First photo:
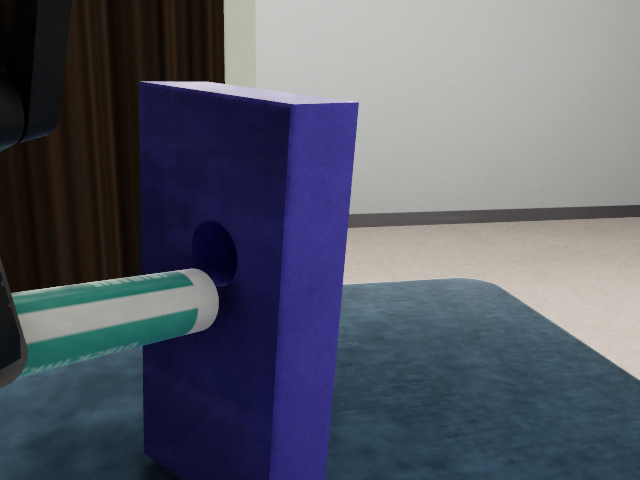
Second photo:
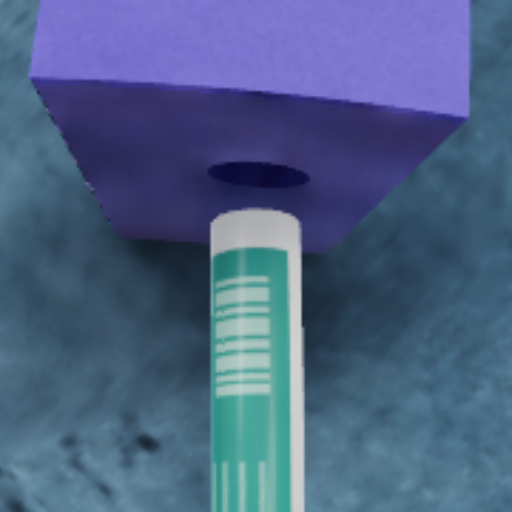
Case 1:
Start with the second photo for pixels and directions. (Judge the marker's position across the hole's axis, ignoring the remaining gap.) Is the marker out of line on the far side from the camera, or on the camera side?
On the far side from the camera, 11.5 mm.
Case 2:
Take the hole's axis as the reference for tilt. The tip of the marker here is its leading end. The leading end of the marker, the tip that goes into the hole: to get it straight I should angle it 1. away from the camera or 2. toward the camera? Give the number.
2
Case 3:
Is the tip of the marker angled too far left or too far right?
Too far left
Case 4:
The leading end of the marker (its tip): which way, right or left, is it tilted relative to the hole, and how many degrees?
Left, 5°
